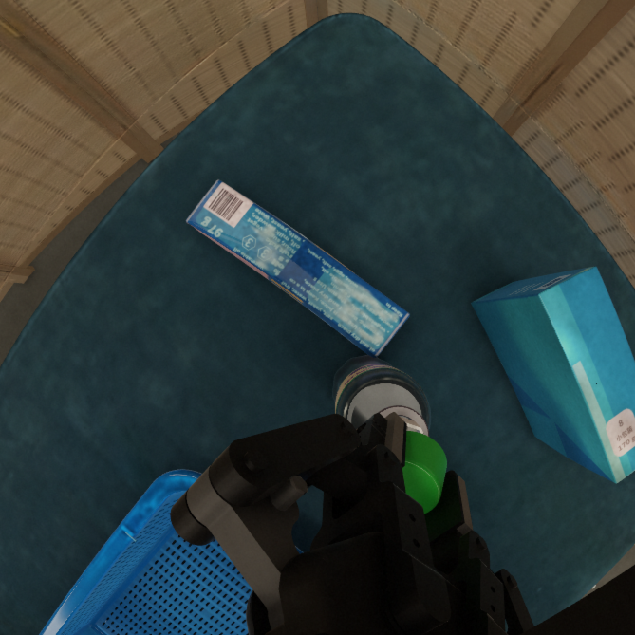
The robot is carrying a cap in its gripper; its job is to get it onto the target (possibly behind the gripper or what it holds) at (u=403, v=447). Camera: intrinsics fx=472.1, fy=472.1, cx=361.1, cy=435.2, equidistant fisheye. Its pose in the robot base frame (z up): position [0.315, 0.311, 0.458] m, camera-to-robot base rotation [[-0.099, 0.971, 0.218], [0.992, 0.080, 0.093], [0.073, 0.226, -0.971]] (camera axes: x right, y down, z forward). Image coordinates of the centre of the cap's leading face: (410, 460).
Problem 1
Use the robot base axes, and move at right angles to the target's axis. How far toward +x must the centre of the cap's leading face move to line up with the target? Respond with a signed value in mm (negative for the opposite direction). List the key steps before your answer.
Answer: Move to the right ≈ 2.1 mm, along [-0.10, 1.00, 0.00]
Move toward the bottom of the picture ≈ 2.4 mm, along [1.00, 0.10, 0.00]
x: 2.1 × -0.1 + 2.4 × 1.0 = 2.2 mm
Answer: +2.2
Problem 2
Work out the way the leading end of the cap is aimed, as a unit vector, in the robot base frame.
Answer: [-0.41, 0.29, -0.86]
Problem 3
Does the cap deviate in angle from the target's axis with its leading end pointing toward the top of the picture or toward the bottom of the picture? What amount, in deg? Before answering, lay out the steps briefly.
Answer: Leading end at (410, 460)
10 mm back along its center line: (406, 476)
If it were straight, that would be at (415, 467)
The difference has a component of 9.0 px toward the bottom of the picture
At about 2.38 px/mm, that's 9.0 / 2.38 = 3.8 mm
Its back end leans asin(3.8 / 10) = 22° that way, so its leading end points toward the top of the picture
Answer: Up, 22°
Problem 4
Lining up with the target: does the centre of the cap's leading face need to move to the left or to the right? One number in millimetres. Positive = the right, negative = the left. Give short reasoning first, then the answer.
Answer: Leading end at (410, 460), target at (403, 447)
Gap along the axis ≈ 32.1 mm
Pushed straight on, it lands at (399, 442)
Its miss has a component of 4.2 px to the left
Scale that way ≈ 2.03 px/mm
Offset = 4.2 / 2.03 = 2.1 mm
Answer: +2.1
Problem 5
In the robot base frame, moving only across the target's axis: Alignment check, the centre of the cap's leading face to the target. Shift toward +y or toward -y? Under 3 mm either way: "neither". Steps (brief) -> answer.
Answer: Move to the right ≈ 2.1 mm, along [-0.10, 1.00, 0.00]
Move toward the bottom of the picture ≈ 2.4 mm, along [1.00, 0.10, 0.00]
y: 2.1 × 1.0 + 2.4 × 0.1 = 2.3 mm
Answer: neither
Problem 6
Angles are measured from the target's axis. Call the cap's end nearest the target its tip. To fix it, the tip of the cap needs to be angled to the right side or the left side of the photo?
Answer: It needs to be angled to the left side.
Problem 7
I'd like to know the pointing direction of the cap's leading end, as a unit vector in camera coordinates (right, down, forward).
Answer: [0.26, -0.57, 0.78]
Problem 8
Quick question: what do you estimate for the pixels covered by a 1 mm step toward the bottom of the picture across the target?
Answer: 2.0
